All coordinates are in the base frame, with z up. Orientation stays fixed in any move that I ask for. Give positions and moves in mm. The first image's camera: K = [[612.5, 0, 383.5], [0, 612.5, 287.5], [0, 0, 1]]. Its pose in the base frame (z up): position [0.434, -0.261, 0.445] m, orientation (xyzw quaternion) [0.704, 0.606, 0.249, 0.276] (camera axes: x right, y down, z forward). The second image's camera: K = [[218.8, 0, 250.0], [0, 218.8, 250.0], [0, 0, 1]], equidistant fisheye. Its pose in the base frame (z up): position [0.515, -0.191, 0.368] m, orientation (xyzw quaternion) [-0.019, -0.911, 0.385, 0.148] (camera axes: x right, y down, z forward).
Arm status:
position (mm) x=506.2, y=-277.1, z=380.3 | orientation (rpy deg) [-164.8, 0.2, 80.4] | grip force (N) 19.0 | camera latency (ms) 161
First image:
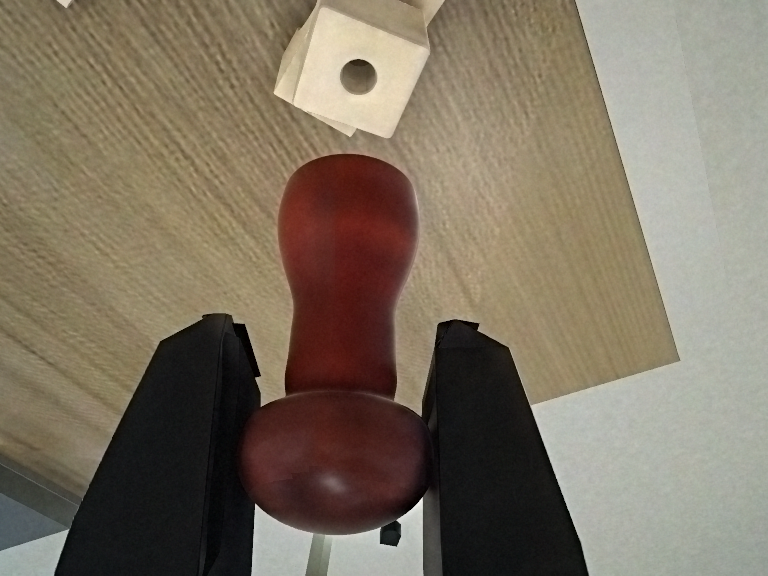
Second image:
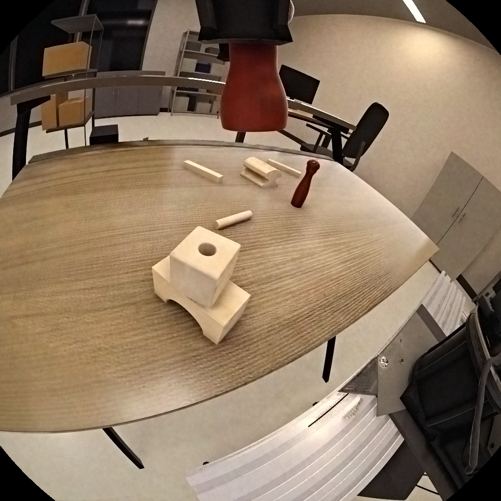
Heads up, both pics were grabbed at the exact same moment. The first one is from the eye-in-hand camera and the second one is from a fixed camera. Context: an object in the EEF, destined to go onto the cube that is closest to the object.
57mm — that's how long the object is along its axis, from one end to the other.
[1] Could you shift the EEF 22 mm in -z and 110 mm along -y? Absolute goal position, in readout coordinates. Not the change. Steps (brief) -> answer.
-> Now at x=506.2, y=-277.1, z=380.3
Move by x=0.0, y=-110.0, z=-22.0
x: 506.2 + 0.0 = 506.2
y: -277.1 - 110.0 = -387.1
z: 380.3 - 22.0 = 358.3
So: x=506.2, y=-387.1, z=358.3

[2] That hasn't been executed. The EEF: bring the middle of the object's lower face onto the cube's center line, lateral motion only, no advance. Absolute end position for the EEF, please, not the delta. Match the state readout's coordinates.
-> x=514.1, y=-278.0, z=380.3
